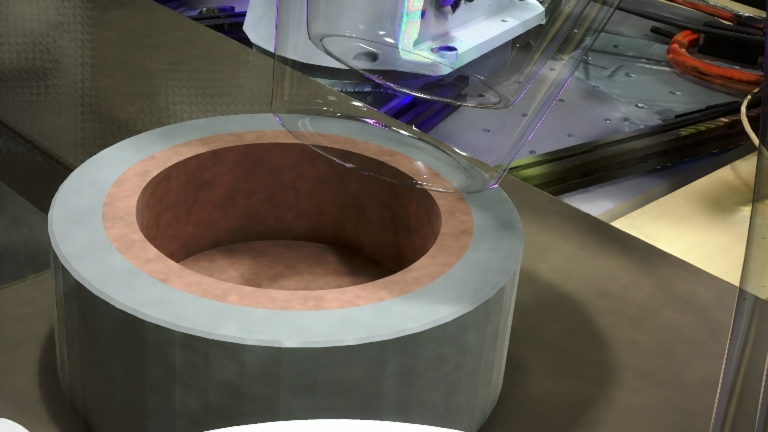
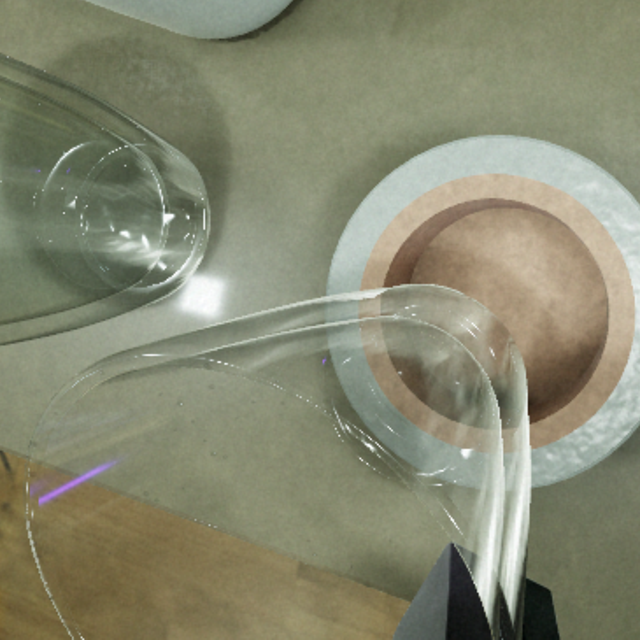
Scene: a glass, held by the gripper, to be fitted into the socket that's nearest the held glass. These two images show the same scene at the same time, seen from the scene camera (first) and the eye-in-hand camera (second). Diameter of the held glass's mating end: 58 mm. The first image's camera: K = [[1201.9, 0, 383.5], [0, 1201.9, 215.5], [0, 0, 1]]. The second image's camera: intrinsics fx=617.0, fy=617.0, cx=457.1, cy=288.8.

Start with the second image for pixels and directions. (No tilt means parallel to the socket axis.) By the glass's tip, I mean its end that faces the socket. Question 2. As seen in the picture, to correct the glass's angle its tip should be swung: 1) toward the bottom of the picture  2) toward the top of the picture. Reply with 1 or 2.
1
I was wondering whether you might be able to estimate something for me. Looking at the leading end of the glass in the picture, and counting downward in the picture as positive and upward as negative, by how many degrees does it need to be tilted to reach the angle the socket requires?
+16.5°
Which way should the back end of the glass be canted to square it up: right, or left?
It should be canted right.
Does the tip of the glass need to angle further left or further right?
Further left
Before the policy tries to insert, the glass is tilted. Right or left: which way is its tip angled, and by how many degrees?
Right, 6.8 degrees
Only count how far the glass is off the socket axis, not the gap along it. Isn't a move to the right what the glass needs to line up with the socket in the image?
Yes
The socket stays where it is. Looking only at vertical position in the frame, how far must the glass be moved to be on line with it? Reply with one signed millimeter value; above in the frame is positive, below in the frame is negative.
+13.6 mm
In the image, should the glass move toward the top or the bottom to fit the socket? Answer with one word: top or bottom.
top
